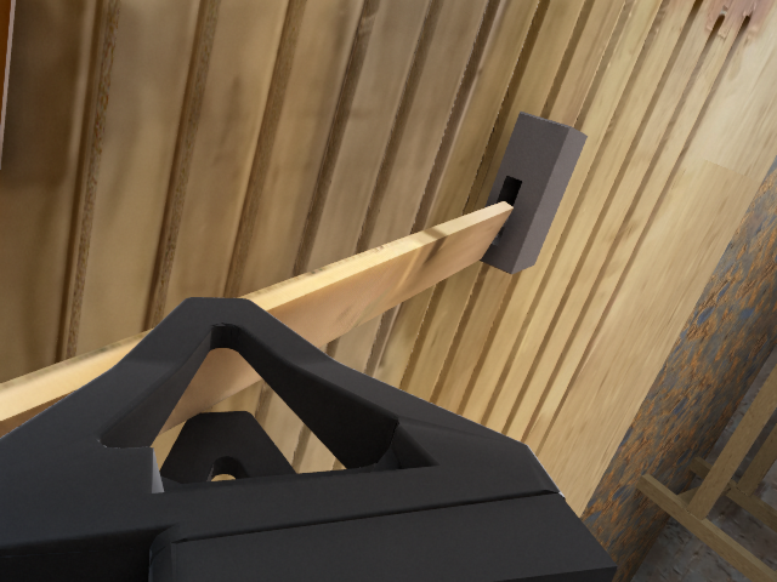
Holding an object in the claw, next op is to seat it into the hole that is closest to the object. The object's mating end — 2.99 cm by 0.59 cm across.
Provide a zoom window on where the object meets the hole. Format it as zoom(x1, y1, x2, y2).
zoom(390, 130, 550, 290)
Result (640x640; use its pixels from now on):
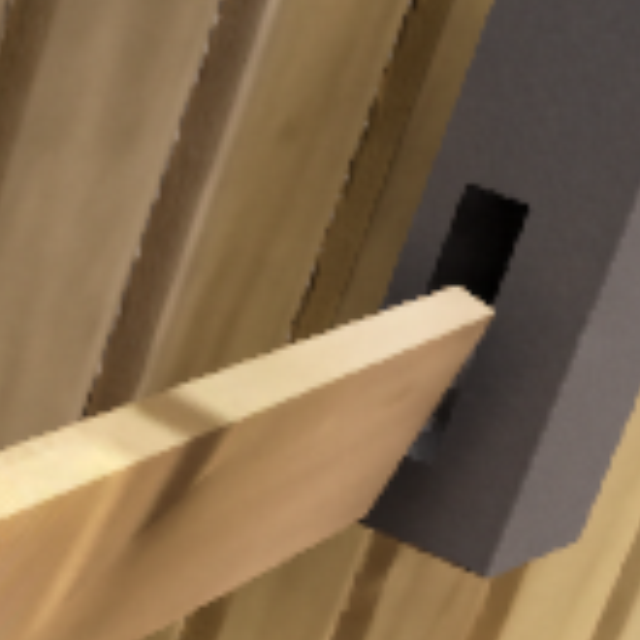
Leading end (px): (409, 403)
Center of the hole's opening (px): (448, 325)
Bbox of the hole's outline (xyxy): [370, 182, 531, 465]
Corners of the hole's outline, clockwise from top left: (466, 182), (531, 205), (431, 465), (370, 440)
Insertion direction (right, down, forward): [0.49, -0.15, 0.86]
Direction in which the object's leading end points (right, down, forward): [0.55, -0.27, 0.79]
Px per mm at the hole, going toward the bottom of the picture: 8.6
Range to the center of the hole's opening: 26.6 cm
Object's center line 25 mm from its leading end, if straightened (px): (334, 416)
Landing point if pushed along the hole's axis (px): (420, 402)

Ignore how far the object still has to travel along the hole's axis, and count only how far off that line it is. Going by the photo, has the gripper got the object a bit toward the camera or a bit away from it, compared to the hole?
A bit away from the camera, 4 mm.

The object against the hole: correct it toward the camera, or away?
toward the camera

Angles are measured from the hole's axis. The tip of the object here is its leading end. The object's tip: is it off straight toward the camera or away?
Toward, by 5°.

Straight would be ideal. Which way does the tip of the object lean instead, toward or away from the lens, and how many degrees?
Toward the lens, 5°

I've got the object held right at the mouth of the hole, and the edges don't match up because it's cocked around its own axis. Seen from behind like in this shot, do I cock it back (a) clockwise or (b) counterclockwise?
b

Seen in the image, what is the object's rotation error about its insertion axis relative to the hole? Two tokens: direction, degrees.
clockwise 14

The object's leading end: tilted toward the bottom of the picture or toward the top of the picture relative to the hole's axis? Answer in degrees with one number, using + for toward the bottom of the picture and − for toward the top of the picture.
-7

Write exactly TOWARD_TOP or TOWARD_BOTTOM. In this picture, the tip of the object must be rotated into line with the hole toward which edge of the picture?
TOWARD_BOTTOM
